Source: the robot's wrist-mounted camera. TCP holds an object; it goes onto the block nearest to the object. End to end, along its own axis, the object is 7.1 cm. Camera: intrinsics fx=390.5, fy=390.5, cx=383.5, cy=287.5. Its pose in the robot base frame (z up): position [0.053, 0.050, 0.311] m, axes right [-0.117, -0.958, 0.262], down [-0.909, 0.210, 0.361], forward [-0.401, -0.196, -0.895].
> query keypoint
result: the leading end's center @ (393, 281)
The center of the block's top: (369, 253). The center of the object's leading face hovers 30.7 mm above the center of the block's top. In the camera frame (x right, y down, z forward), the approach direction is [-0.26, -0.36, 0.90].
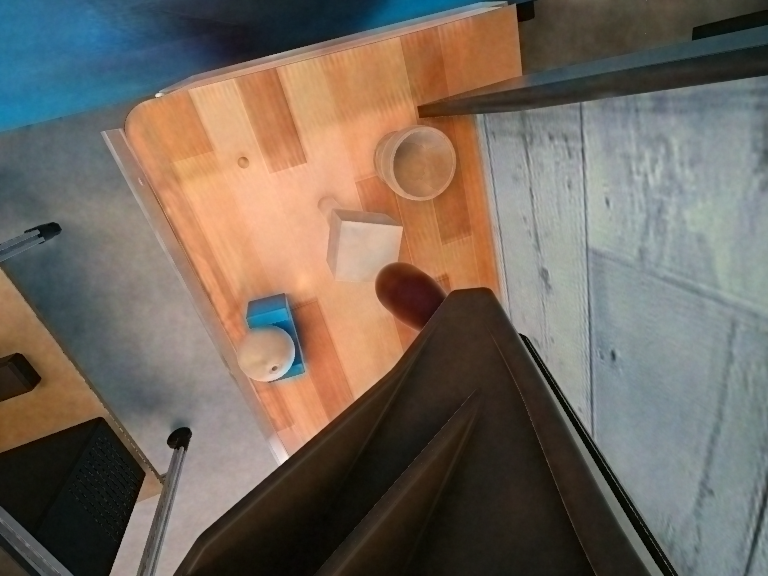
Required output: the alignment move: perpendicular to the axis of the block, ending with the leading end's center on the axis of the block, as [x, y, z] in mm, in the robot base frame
[2.6, 2.1, 0.0]
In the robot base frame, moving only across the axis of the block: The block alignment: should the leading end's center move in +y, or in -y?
+y
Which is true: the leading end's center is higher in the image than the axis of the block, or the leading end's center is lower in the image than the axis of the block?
Lower
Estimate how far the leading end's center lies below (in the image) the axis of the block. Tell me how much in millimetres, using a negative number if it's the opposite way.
2.3
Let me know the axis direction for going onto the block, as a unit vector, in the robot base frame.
[0.00, 0.00, -1.00]
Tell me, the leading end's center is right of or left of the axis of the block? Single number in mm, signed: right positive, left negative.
2.4
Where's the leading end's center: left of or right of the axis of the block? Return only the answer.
Right
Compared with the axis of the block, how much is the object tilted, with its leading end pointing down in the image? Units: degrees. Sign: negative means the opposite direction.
3
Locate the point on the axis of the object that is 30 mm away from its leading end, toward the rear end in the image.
(427, 308)
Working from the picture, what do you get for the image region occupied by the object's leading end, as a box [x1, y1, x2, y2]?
[373, 261, 413, 301]
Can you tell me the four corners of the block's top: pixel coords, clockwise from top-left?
(341, 220), (404, 226), (394, 284), (334, 281)
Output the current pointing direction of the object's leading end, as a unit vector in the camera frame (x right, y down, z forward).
[-0.33, -0.30, 0.90]
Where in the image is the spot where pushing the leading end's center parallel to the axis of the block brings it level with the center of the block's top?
(374, 258)
